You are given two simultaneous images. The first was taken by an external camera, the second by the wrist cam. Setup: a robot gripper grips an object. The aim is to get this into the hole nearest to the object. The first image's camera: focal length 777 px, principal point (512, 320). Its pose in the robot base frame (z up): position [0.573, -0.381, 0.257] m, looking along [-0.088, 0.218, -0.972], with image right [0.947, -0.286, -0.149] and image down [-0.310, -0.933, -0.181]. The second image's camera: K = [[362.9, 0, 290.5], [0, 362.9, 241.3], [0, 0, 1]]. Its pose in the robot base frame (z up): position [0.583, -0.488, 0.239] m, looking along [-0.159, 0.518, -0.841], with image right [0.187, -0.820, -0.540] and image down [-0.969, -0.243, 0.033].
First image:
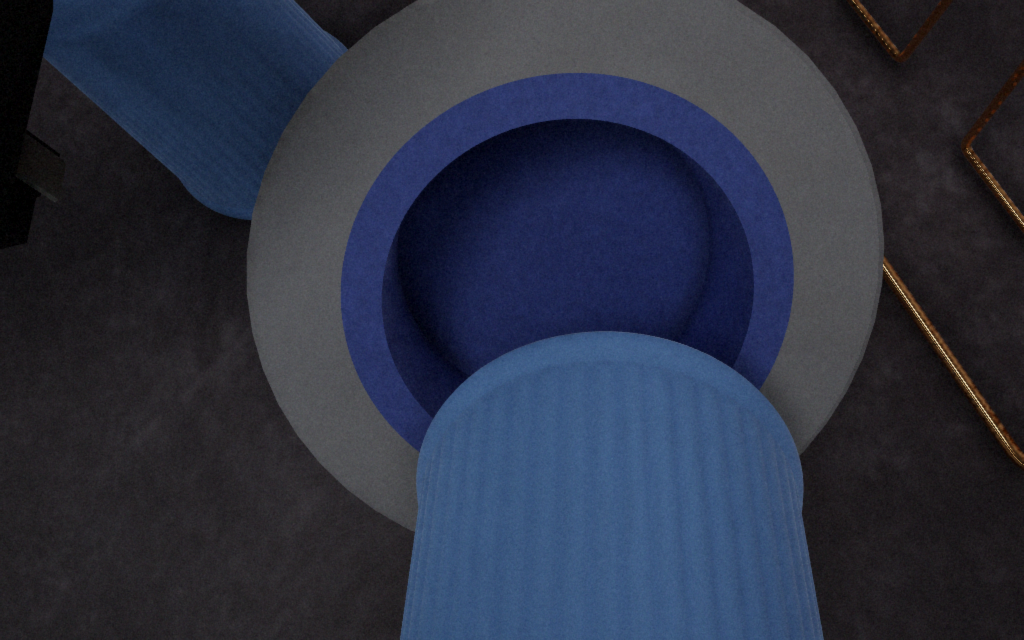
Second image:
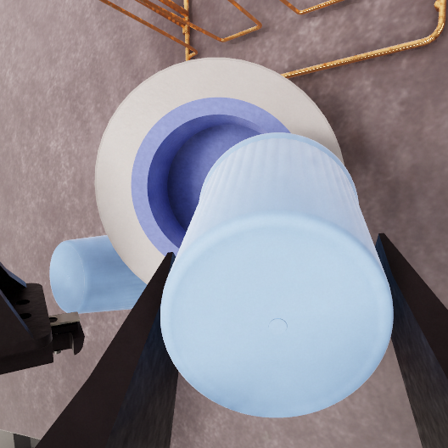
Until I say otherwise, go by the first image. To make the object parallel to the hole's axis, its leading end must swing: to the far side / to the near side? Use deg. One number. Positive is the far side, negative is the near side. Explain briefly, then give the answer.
Leading end at (604, 495)
30 mm back along its center line: (605, 607)
If it were straight, that would be at (630, 597)
The difference has a component of 5.6 px to the far side
At about 4.42 px/mm, that's 5.6 / 4.42 = 1.3 mm
Its rear end leans asin(1.3 / 30) = 2° that way, so its leading end points to the near side
So: +2

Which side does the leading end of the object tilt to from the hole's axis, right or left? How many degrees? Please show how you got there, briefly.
Leading end at (604, 495)
30 mm back along its center line: (605, 607)
If it were straight, that would be at (630, 597)
The difference has a component of 26.1 px left
At about 5.69 px/mm, that's 26.1 / 5.69 = 4.6 mm
Its rear end leans asin(4.6 / 30) = 9° that way, so its leading end points right
So: Right, 9°

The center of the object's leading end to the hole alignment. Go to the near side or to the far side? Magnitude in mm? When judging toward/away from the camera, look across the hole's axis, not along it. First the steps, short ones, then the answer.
Leading end at (604, 495), hole at (568, 308)
Gap along the axis ≈ 22.2 mm
Pushed straight in, it lands at (590, 440)
Its miss has a component of 132.3 px to the far side
Scale that way ≈ 3.89 px/mm
Offset = 132.3 / 3.89 = 34.0 mm
So: Near side, 34.0 mm

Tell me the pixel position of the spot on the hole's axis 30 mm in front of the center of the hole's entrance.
(586, 369)

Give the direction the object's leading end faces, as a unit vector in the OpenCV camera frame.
[0.10, -0.46, 0.88]

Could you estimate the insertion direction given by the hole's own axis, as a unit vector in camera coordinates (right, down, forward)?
[-0.04, -0.38, 0.92]

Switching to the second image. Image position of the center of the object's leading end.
(279, 215)

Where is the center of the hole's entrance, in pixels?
(221, 191)

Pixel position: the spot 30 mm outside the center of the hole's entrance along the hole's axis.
(211, 193)

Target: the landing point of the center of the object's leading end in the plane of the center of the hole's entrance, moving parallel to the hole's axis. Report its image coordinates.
(279, 211)

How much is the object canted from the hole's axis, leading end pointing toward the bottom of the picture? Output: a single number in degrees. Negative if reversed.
-9

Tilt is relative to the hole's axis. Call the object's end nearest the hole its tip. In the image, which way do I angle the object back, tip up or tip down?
Tip down
